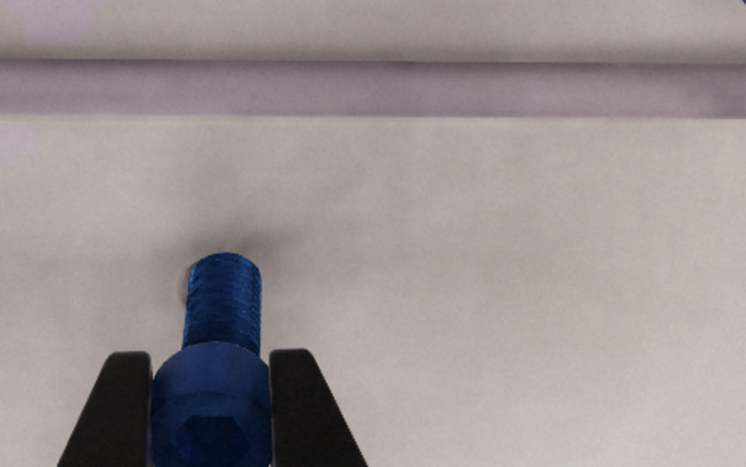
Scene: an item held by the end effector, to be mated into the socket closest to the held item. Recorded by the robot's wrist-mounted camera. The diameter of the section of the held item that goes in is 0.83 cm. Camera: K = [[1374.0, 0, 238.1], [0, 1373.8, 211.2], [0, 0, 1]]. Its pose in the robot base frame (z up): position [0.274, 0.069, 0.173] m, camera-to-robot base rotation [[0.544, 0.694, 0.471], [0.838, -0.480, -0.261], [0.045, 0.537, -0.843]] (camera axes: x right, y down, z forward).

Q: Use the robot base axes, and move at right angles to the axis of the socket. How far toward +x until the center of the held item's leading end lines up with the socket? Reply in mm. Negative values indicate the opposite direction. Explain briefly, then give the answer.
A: Move to the right ≈ -0.7 mm, along [0.51, 0.86, 0.00]
Move away from the viewer ≈ 4.3 mm, along [0.86, -0.51, 0.00]
x: -0.7 × 0.51 + 4.3 × 0.86 = 3.3 mm
Final answer: 3.3
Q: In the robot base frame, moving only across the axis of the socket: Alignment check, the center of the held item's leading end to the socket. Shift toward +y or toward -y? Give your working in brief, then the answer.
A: Move to the right ≈ -0.7 mm, along [0.51, 0.86, 0.00]
Move away from the viewer ≈ 4.3 mm, along [0.86, -0.51, 0.00]
y: -0.7 × 0.86 + 4.3 × -0.51 = -2.8 mm
Final answer: -y
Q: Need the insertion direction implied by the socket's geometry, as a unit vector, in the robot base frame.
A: [0.00, 0.00, -1.00]
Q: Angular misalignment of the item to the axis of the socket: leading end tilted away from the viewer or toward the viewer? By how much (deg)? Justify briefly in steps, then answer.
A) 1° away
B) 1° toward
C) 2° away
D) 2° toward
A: Leading end at [225, 280]
20 mm back along its center line: [216, 391]
If it were straight, that would be at [233, 395]
The difference has a component of 4.6 px toward the viewer
At about 7.69 px/mm, that's 4.6 / 7.69 = 0.6 mm
Its tail end leans asin(0.6 / 20) = 2° that way, so its leading end points away from the viewer
Final answer: C
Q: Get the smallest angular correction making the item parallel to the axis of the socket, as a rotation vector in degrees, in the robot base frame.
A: [-3, 4, 0]
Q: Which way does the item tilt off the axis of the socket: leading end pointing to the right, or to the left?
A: right
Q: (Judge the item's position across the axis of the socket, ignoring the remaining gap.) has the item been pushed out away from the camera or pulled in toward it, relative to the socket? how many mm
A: pulled in toward the camera, 4.3 mm
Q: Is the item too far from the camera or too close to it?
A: Too close to the camera, by 4.3 mm.
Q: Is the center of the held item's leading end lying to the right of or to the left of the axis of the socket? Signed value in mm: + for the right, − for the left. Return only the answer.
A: 0.7
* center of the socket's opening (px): [219, 288]
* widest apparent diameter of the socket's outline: 77 px
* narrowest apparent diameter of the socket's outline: 62 px
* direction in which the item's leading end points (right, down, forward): [0.04, -0.51, 0.86]
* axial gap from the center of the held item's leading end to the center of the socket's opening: 4.4 mm
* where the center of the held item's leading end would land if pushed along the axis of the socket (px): [224, 258]
